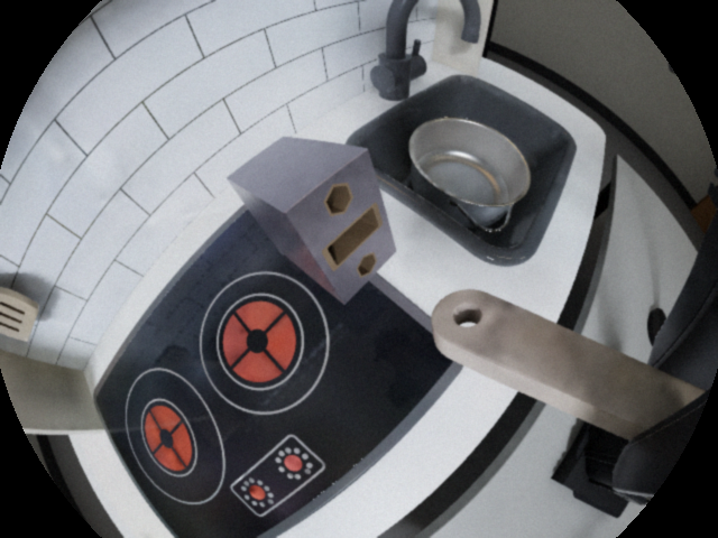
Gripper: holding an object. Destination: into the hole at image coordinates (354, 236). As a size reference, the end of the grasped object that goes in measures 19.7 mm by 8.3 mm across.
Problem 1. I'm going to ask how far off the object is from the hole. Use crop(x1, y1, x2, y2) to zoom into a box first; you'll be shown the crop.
crop(260, 118, 680, 538)
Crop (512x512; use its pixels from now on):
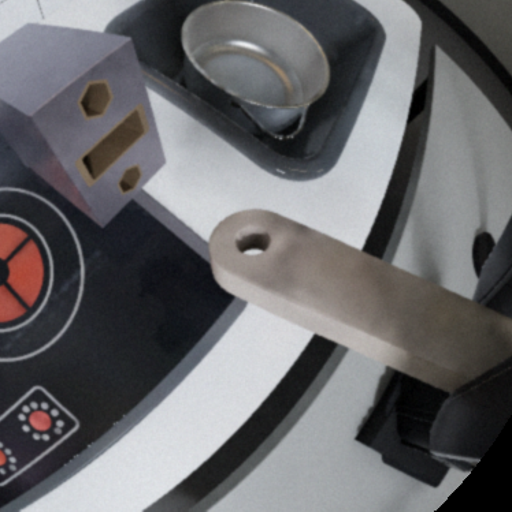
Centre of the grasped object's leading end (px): (218, 235)
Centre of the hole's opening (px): (115, 144)
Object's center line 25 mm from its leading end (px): (313, 279)
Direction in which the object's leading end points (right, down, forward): [-0.62, -0.27, 0.74]
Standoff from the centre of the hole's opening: 32.8 mm
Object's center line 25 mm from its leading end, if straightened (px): (307, 292)
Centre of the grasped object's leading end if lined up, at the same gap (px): (222, 204)
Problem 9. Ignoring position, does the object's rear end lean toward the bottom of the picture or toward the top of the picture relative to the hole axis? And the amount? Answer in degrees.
7 degrees up
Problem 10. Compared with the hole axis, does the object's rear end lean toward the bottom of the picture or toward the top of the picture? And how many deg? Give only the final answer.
7 degrees up
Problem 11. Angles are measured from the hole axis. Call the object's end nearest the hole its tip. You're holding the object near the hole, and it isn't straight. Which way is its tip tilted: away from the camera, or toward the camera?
away
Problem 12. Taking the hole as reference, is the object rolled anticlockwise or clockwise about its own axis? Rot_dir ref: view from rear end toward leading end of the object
Clockwise
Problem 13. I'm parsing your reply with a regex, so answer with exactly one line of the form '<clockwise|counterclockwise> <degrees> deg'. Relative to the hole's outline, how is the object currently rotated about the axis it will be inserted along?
clockwise 9 deg
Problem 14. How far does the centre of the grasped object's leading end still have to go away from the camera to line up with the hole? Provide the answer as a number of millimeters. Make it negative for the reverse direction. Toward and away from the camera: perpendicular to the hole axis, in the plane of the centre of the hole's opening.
-10.1
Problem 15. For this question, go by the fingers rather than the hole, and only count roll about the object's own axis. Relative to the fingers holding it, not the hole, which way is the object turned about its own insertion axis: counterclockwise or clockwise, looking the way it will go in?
Clockwise
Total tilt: 14 degrees
